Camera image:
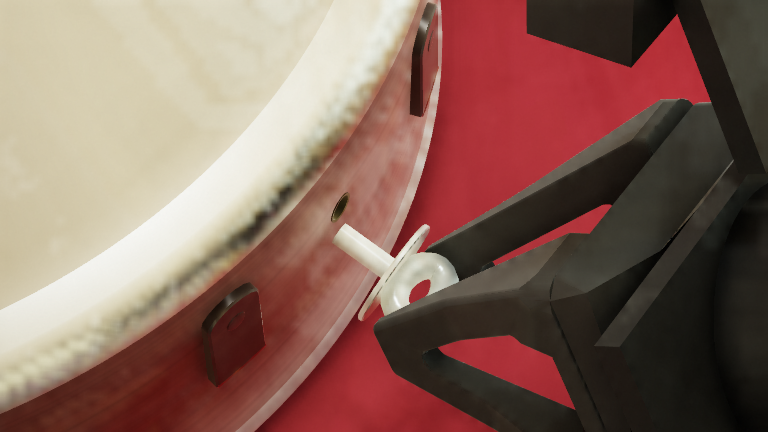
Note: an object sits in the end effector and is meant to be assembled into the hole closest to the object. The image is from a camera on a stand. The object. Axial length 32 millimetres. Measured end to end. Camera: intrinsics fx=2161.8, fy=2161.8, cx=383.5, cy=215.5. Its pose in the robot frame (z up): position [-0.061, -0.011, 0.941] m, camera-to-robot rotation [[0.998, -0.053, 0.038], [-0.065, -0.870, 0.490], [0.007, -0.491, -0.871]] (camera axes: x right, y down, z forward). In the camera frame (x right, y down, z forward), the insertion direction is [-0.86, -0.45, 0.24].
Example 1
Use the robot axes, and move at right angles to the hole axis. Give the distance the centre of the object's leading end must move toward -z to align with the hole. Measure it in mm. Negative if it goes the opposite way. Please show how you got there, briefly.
Move toward the bottom of the picture ≈ -5.5 mm, along [-0.51, -0.74, -0.43]
Move away from the viewer ≈ 1.6 mm, along [0.24, 0.35, -0.90]
z: -5.5 × -0.43 + 1.6 × -0.9 = 0.9 mm
Answer: -0.9
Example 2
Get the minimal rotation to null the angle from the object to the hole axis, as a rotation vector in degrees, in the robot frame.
[-6, -9, 3]
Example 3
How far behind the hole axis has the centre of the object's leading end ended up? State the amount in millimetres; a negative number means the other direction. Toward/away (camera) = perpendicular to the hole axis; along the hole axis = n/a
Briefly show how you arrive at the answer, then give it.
Leading end at (338, 233), hole at (341, 207)
Gap along the axis ≈ 2.7 mm
Pushed straight in, it lands at (328, 227)
Its miss has a component of 1.8 px toward the viewer
Scale that way ≈ 1.12 px/mm
Offset = 1.8 / 1.12 = 1.6 mm
Answer: -1.6
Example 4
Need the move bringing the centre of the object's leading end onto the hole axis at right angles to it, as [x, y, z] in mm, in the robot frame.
[3.2, 4.6, 0.9]
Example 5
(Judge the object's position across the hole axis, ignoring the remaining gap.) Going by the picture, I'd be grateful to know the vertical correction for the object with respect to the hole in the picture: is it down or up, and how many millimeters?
Up, 5.5 mm
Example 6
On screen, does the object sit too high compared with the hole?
No
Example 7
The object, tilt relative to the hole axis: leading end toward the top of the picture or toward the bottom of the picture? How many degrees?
8 degrees up
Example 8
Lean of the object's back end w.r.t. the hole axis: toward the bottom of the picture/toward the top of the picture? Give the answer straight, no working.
Down
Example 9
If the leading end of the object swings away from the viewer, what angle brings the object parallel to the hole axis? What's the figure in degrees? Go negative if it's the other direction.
9
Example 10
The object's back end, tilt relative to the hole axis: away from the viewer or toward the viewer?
Away
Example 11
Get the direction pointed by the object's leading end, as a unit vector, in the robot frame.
[-0.77, 0.60, 0.20]
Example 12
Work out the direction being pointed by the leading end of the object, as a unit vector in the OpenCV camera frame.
[-0.81, -0.58, 0.09]
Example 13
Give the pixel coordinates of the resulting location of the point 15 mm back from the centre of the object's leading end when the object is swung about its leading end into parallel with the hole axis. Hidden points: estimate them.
(393, 262)
